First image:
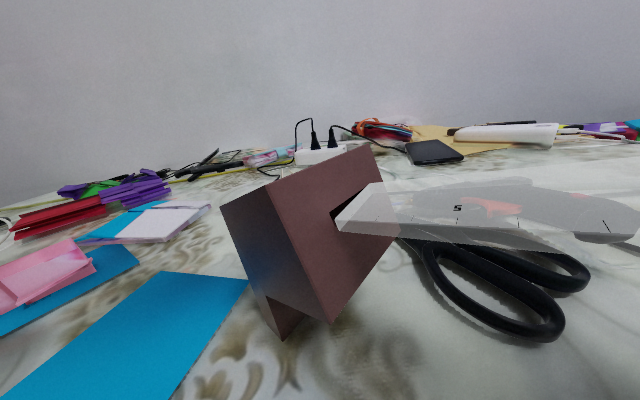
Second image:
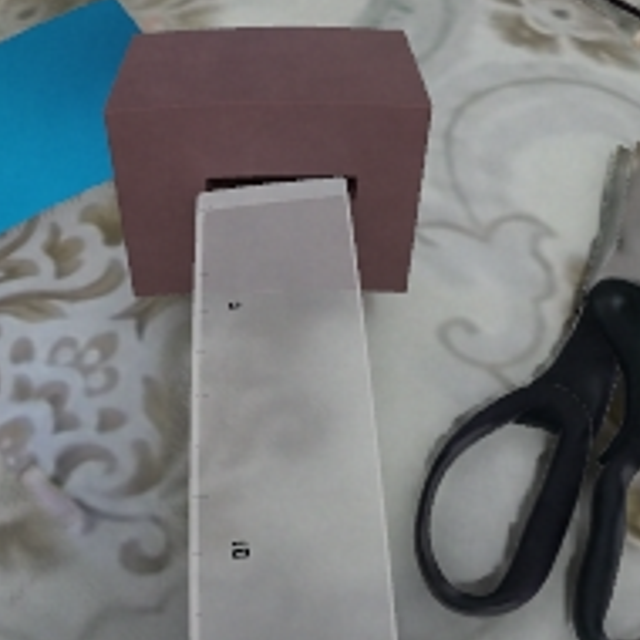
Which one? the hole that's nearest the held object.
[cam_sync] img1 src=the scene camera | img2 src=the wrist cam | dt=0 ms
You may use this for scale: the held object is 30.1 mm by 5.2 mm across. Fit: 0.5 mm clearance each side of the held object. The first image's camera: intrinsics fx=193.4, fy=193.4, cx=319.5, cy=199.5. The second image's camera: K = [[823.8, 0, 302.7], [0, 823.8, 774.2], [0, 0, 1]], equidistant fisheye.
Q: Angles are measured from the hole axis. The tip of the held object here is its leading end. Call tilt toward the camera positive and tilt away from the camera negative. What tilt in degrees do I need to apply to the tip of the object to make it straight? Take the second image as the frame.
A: -8°
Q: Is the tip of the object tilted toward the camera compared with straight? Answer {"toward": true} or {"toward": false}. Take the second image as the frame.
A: {"toward": true}
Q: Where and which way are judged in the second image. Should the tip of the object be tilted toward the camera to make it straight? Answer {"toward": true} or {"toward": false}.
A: {"toward": false}
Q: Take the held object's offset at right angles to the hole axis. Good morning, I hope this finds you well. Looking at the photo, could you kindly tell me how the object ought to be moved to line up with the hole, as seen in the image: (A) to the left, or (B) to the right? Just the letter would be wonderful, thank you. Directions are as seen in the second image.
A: B
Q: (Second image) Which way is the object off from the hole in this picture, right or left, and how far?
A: Left, 1.9 mm
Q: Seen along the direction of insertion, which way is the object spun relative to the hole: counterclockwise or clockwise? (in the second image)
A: It's spun counterclockwise.
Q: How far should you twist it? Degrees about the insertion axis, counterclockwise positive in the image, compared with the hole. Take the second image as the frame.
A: -7
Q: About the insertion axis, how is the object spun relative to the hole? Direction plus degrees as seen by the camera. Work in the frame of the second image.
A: CCW 7°
